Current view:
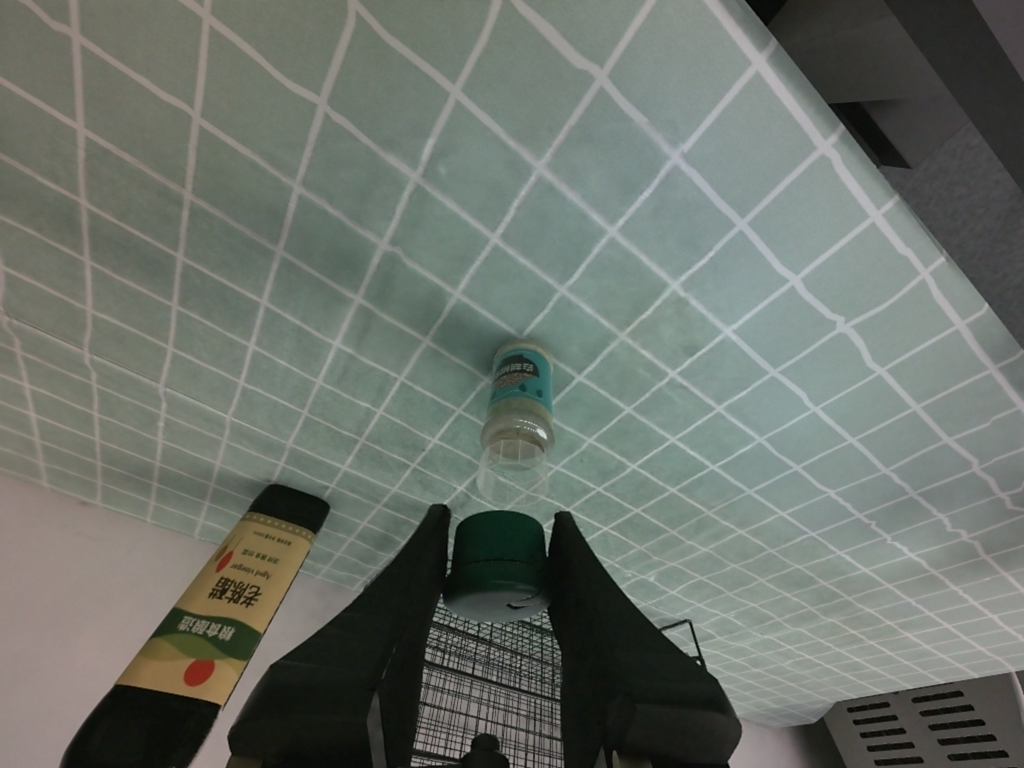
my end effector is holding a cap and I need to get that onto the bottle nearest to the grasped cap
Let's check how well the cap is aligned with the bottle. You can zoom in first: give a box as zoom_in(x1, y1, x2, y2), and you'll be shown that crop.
zoom_in(370, 400, 600, 630)
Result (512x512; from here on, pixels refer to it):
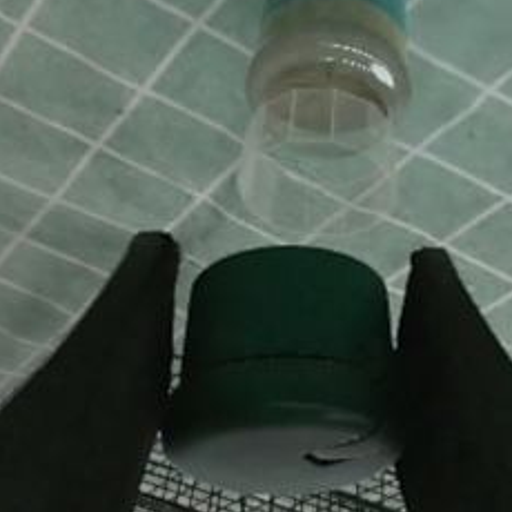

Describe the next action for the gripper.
Swing the cap's rear end 5° left and 4° towards the camera, pivoting on its leading end. Move the cap 3.3 mm right and 2.9 mm away from the camera. Then push it straight on.

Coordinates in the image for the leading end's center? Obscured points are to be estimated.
(289, 296)

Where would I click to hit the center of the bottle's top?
(317, 191)

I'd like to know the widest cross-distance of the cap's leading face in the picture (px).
198 px

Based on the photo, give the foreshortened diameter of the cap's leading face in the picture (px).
96 px

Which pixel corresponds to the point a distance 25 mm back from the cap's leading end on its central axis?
(286, 464)

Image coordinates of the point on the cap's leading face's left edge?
(190, 294)

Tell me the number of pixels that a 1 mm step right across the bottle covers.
5.1

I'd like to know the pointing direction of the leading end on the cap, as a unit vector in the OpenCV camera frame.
[-0.01, -0.65, 0.76]

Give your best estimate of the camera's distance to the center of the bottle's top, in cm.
15.9 cm

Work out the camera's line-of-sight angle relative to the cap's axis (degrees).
63°

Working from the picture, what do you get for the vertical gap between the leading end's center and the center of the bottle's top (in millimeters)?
23.8 mm

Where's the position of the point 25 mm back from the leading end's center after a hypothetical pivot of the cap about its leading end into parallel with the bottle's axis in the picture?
(272, 459)

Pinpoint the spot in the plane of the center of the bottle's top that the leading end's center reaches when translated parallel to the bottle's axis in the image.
(301, 180)

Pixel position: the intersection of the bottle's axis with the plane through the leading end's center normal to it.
(308, 307)
